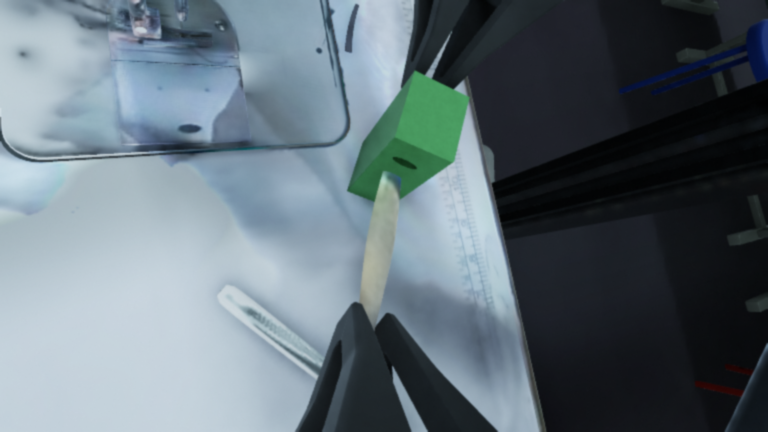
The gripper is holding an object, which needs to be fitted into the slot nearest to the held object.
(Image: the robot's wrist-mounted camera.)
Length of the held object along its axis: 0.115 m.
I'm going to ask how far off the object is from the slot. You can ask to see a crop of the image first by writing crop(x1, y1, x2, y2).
crop(320, 100, 500, 280)
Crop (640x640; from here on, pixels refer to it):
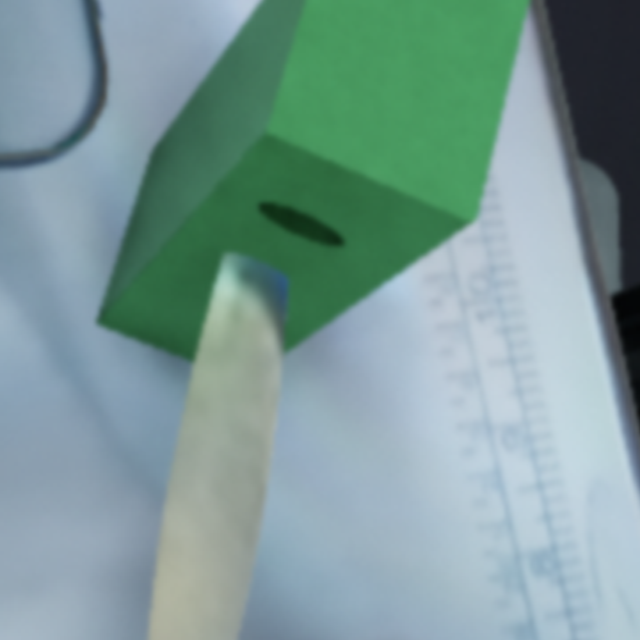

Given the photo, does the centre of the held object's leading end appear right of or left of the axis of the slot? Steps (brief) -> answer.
Leading end at (256, 269), slot at (301, 224)
Gap along the axis ≈ 10.1 mm
Pushed straight in, it lands at (276, 203)
Its miss has a component of 30.5 px left
Scale that way ≈ 7.43 px/mm
Offset = 30.5 / 7.43 = 4.1 mm
Answer: left

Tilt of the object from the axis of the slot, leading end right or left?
left

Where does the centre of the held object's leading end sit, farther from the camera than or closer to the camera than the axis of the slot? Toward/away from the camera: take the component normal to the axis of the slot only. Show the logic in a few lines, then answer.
Leading end at (256, 269), slot at (301, 224)
Gap along the axis ≈ 10.1 mm
Pushed straight in, it lands at (276, 203)
Its miss has a component of 13.9 px closer to the camera
Scale that way ≈ 3.36 px/mm
Offset = 13.9 / 3.36 = 4.1 mm
Answer: closer

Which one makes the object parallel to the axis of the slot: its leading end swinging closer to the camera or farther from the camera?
closer

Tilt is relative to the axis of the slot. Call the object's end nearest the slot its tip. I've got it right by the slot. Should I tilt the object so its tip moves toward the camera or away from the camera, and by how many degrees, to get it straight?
Tip toward the camera, 12°
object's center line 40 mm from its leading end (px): (207, 543)
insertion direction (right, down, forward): [0.26, -0.91, 0.31]
